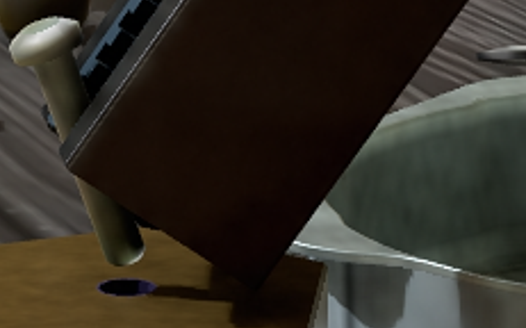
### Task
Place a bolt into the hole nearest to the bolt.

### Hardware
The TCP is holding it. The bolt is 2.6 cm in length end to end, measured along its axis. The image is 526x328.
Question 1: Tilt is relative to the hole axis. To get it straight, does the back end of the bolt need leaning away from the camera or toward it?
Away from the camera
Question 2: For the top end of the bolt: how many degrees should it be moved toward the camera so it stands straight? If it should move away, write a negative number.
-3°
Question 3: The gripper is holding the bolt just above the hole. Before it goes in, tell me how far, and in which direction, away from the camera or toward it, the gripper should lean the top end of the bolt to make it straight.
3 degrees, away from the camera
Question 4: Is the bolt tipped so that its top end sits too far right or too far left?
left
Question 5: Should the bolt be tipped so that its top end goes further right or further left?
right
